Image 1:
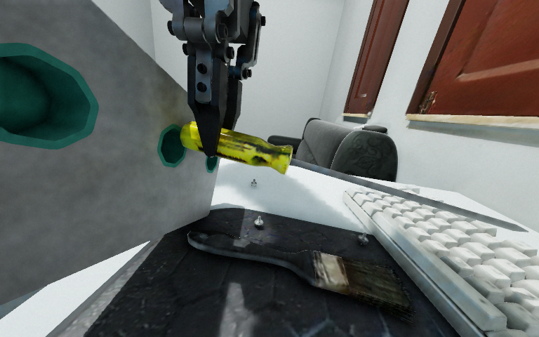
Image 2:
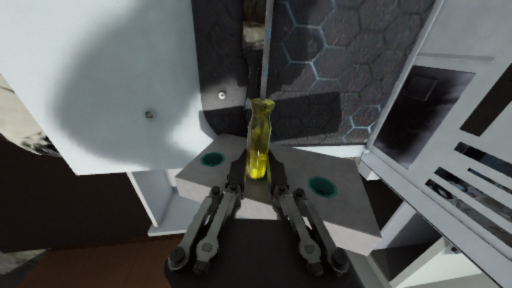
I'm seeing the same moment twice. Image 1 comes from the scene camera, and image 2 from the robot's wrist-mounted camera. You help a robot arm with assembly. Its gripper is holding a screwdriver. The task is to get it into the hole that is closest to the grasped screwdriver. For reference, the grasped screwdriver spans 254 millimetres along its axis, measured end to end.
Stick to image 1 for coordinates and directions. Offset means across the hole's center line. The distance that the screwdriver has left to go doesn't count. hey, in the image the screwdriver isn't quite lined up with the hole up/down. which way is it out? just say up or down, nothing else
up
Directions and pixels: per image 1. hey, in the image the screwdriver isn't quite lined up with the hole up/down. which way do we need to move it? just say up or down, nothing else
down
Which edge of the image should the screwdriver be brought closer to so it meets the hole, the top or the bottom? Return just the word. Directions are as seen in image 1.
bottom
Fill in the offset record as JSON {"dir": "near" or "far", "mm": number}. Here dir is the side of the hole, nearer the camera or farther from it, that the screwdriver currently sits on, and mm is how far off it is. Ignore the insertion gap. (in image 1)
{"dir": "far", "mm": 8}
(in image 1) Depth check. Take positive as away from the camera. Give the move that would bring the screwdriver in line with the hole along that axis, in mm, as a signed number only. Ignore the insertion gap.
-8
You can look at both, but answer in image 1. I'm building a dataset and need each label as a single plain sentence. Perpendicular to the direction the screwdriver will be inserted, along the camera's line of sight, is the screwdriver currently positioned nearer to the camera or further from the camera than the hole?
It is positioned further from the camera.
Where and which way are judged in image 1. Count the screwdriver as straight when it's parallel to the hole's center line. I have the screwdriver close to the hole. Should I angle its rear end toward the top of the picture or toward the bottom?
Top
